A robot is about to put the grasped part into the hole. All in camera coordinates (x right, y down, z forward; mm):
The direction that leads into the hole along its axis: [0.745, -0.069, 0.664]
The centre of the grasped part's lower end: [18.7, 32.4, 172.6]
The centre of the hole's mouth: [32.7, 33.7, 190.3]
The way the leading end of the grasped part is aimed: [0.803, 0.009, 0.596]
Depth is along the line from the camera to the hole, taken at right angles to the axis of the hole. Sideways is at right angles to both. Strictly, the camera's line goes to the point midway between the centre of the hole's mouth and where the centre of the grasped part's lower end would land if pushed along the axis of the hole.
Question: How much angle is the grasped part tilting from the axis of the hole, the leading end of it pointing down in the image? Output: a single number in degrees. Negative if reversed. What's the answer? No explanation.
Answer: 6
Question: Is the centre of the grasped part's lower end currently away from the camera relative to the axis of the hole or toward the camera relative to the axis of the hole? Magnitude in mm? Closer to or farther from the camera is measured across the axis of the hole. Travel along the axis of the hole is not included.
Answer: 4.6 mm toward
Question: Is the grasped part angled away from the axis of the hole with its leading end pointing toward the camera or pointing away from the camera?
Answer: toward
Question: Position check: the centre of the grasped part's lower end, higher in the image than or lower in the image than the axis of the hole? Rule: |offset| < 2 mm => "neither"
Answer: neither
